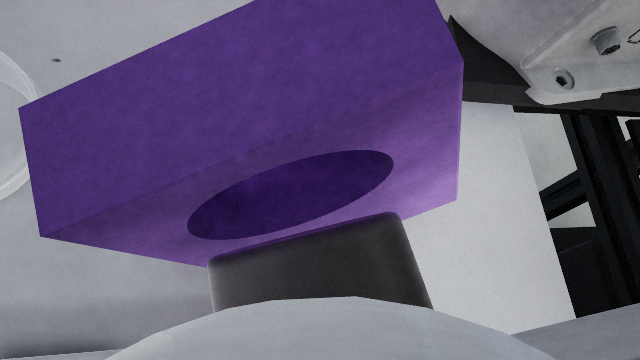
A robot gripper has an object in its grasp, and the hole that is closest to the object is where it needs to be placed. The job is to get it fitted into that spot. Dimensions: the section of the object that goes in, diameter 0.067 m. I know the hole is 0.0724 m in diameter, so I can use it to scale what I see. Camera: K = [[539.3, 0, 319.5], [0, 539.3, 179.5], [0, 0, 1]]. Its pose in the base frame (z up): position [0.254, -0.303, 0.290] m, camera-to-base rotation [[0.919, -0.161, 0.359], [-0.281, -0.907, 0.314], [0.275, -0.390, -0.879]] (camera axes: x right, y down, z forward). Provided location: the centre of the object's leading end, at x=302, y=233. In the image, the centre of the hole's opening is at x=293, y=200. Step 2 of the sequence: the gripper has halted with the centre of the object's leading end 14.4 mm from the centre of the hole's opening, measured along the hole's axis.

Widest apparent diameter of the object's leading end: 195 px
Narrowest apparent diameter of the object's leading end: 4 px
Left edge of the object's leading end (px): x=208, y=257
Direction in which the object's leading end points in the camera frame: [-0.25, -0.97, 0.07]
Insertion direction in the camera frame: [-0.32, -0.90, 0.30]
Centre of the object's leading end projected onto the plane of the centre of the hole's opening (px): x=288, y=191
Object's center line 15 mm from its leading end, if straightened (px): x=317, y=279
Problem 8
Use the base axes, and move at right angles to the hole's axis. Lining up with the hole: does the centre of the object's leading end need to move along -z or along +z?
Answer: -z
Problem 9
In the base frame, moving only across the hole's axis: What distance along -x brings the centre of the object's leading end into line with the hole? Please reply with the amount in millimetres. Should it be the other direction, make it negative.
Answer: -4.1
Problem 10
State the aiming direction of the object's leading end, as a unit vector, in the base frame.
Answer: [-0.05, 0.97, 0.25]
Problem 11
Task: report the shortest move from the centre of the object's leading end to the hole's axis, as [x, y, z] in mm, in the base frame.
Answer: [4.1, 0.2, -10.1]
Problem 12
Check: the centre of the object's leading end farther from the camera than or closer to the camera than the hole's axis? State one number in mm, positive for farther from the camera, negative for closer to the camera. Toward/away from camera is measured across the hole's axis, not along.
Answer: -10.9
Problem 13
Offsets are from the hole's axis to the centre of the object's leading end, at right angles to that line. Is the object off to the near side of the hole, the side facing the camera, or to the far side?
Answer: near
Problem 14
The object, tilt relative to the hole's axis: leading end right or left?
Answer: Right
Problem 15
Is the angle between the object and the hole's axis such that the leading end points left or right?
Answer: Right
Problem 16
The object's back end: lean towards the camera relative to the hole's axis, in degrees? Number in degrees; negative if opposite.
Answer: -14
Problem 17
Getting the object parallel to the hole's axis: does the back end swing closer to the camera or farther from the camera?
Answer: Closer
